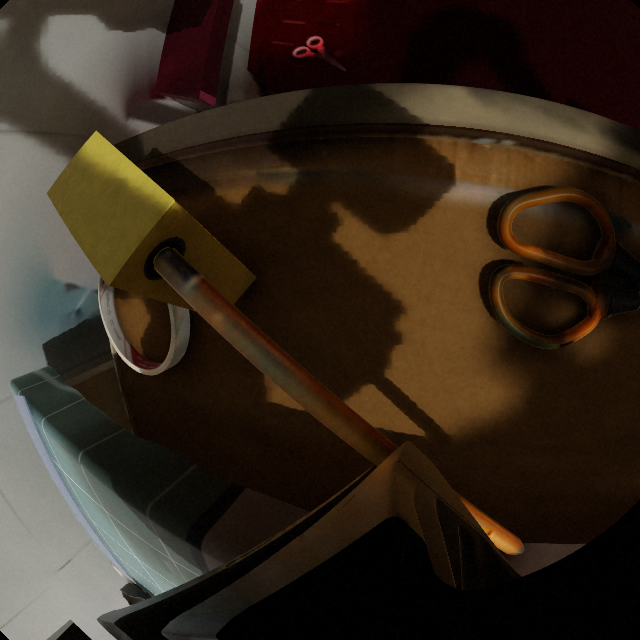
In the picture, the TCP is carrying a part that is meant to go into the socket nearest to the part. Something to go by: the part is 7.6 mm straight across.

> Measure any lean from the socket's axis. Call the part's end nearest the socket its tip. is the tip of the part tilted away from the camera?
no
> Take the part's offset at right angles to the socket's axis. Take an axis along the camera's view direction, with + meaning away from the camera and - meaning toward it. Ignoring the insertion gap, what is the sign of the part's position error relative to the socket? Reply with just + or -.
-
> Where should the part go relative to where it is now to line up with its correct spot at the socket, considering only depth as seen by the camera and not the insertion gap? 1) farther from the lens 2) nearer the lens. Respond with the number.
1
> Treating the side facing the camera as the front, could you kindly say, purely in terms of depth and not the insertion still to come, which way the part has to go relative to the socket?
Toward the back
